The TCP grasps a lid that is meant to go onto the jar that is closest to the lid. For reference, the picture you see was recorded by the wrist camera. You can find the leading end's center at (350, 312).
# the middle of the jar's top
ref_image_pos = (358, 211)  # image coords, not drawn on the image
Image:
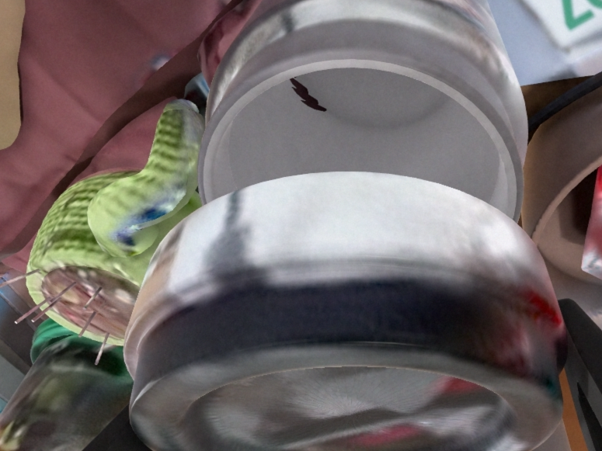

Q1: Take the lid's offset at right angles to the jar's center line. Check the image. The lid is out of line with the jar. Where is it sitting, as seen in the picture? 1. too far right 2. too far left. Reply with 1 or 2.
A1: 1
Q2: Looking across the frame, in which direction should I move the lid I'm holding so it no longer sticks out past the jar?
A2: To the left.
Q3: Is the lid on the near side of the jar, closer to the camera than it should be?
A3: No
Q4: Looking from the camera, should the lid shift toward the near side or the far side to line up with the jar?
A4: Near side
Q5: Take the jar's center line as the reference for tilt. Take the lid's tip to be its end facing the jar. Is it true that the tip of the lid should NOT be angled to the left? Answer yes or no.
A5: yes
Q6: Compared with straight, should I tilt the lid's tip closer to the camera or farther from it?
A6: Farther from the camera.
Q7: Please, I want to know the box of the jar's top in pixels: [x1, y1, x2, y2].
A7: [195, 53, 525, 312]
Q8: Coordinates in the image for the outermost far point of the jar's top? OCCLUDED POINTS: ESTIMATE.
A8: (347, 312)
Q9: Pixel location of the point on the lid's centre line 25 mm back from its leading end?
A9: (350, 425)
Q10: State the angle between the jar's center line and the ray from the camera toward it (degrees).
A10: 40 deg
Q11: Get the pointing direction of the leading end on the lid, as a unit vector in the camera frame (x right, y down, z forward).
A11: [-0.03, -0.77, 0.64]
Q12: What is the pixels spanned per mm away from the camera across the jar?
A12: 3.1
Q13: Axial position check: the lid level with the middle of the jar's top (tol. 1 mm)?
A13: no
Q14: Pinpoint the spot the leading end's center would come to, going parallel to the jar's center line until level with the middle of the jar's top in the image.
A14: (358, 235)
